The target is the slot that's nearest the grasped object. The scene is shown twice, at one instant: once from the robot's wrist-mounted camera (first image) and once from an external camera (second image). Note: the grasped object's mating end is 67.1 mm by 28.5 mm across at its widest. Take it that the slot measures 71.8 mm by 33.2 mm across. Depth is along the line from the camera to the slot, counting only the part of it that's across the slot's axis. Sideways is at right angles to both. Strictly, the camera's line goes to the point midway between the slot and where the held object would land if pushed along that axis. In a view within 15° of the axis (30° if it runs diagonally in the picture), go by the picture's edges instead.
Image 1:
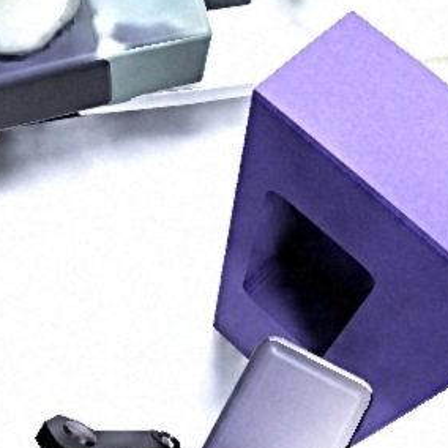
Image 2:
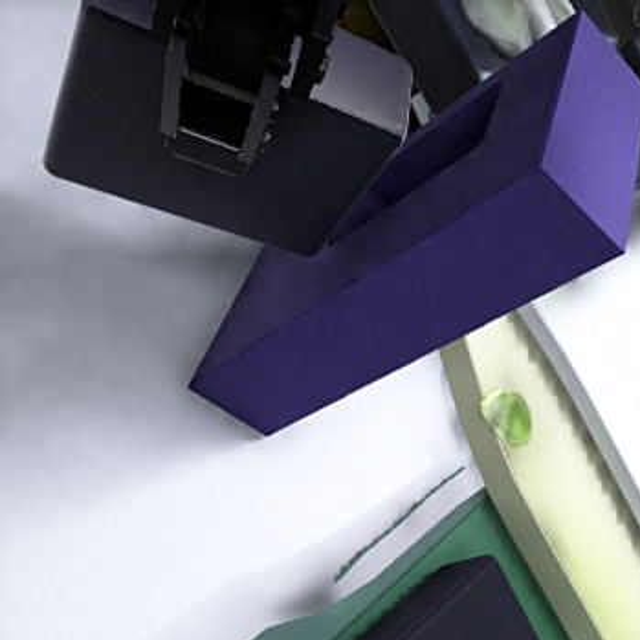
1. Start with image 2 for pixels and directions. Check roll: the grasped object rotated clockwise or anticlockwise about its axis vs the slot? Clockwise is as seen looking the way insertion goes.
clockwise

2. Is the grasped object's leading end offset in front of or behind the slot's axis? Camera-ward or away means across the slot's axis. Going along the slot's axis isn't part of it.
in front

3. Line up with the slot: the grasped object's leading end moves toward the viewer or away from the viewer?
away

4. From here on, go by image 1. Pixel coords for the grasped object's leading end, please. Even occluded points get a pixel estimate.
(311, 362)

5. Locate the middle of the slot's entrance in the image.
(298, 286)

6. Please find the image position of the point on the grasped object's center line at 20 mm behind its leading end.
(275, 430)

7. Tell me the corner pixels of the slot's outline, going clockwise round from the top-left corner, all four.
(268, 183), (379, 280), (319, 360), (241, 290)

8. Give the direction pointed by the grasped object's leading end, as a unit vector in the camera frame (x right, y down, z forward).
[0.46, -0.86, 0.22]

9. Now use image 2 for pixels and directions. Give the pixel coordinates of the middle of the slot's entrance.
(411, 167)

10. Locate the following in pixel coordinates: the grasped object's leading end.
(362, 169)

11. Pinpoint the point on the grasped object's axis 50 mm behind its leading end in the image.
(175, 96)

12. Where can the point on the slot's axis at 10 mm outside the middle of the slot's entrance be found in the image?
(386, 144)

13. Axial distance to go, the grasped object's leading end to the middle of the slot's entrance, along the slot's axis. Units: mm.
13 mm

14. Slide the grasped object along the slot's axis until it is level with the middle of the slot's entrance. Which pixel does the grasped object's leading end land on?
(398, 200)

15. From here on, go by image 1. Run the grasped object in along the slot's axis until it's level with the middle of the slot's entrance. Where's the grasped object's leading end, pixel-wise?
(344, 326)

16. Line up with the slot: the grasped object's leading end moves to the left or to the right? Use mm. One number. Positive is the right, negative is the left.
-16
